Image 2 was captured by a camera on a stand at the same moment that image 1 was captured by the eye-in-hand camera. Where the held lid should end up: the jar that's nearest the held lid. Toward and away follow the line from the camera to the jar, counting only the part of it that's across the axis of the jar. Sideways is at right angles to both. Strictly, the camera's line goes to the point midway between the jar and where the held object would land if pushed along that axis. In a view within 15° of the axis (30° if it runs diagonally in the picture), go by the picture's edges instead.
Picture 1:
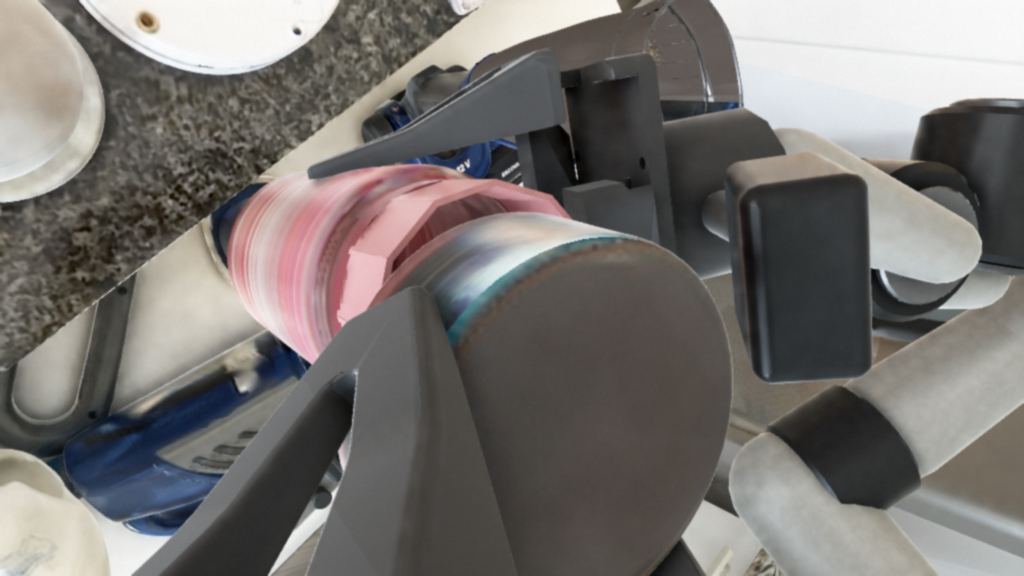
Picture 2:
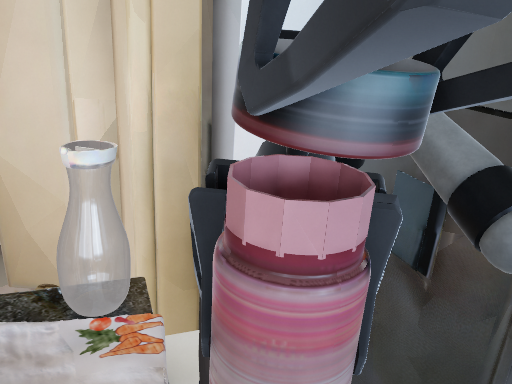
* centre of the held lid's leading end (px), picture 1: (506,387)
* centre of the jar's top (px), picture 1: (500,313)
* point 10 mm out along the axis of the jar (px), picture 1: (526,321)
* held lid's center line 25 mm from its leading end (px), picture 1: (589,445)
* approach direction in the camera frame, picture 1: [-0.55, -0.14, 0.82]
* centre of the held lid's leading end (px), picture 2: (323,127)
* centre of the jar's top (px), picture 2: (299,173)
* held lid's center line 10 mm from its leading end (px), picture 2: (328,99)
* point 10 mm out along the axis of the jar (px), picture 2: (302,149)
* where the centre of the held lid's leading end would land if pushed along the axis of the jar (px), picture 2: (315,187)
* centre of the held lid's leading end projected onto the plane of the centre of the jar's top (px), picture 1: (449,360)

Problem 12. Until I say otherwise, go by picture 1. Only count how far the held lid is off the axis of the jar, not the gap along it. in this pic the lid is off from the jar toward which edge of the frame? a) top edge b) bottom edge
b

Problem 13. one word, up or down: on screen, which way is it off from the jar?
down

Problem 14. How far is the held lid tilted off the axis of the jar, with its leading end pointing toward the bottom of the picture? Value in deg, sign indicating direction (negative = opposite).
-5

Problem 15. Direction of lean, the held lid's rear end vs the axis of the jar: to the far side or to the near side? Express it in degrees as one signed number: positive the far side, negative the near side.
-1

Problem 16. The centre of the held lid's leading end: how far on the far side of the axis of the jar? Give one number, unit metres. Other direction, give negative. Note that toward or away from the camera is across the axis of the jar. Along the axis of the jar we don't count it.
-0.0077

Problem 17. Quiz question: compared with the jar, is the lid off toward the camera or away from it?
Toward it

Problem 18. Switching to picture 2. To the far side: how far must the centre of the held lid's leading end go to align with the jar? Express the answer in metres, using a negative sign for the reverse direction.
+0.0139

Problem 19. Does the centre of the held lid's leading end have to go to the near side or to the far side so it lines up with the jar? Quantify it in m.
far side, 0.0139 m
